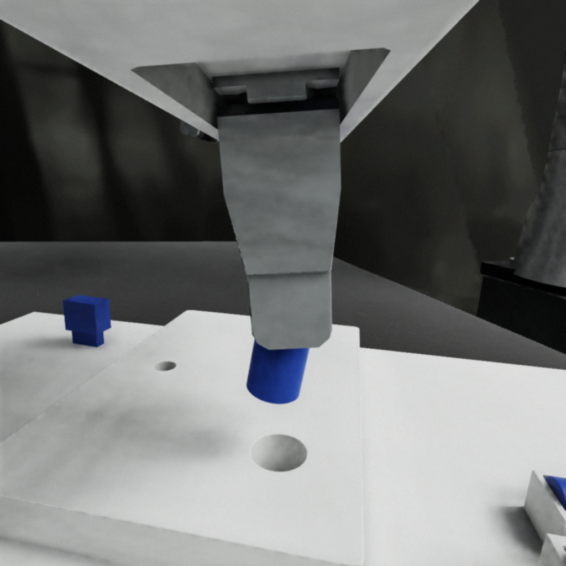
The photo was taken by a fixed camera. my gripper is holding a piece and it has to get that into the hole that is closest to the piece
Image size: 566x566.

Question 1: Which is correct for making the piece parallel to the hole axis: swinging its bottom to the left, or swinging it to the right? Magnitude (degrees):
right, 8 degrees

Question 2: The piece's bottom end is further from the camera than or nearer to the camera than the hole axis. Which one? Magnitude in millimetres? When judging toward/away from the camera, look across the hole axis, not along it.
further, 2.5 mm

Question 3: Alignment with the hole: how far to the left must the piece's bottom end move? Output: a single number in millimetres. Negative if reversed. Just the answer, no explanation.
-2.5

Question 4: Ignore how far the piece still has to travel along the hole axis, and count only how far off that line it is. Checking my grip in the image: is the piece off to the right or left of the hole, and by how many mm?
Left, 2.5 mm
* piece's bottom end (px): (272, 389)
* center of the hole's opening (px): (278, 451)
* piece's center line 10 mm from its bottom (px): (278, 358)
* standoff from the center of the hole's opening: 18.9 mm
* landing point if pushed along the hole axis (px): (270, 445)
